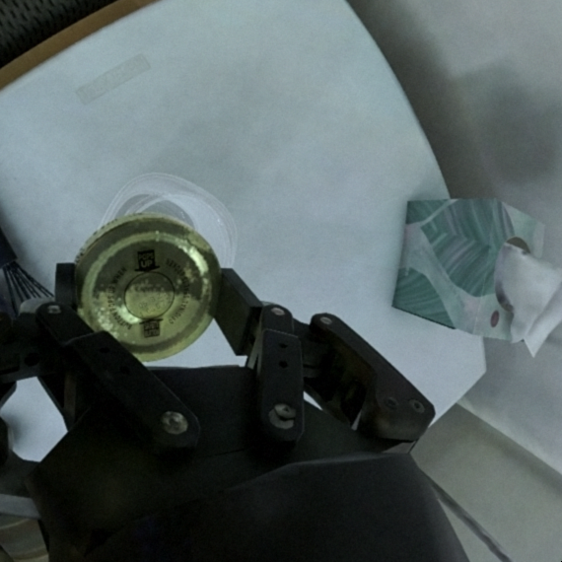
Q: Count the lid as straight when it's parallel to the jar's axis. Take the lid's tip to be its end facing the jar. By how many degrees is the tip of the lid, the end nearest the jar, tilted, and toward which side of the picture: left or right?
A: 8.0° to the left

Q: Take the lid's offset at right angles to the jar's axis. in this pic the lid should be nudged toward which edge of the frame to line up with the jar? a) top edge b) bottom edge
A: a

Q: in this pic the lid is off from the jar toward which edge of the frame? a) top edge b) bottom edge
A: b

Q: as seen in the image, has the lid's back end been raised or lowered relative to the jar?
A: it's been lowered.

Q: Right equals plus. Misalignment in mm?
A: -17 mm
